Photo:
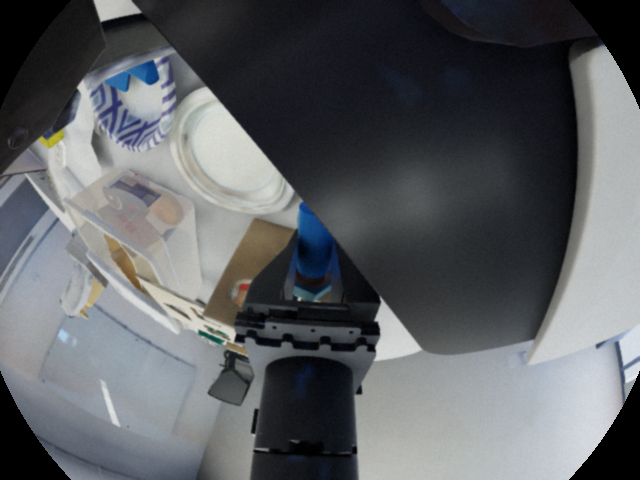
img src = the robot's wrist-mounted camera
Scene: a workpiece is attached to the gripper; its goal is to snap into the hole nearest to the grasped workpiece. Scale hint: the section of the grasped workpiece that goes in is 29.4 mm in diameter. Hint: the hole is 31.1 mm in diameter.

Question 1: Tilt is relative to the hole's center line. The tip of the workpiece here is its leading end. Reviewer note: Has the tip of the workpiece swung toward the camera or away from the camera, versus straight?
The tip has swung 14° toward the camera.
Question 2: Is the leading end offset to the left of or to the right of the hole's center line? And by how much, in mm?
right, 1 mm
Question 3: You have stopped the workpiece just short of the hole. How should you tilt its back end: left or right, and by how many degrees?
Right, 13°
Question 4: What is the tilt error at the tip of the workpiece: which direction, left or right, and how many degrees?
Right, 13°
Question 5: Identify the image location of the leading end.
[313, 267]
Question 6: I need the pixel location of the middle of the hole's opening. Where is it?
[311, 270]
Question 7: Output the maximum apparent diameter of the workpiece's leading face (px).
33 px
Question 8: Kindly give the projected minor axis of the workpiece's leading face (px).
21 px
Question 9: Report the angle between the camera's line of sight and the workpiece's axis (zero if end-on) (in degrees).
49°
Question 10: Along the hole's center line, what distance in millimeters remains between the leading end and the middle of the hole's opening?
9 mm
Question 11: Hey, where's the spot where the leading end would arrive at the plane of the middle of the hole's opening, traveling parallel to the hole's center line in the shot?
[311, 271]
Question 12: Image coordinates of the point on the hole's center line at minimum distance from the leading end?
[313, 265]
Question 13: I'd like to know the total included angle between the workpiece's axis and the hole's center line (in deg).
19°
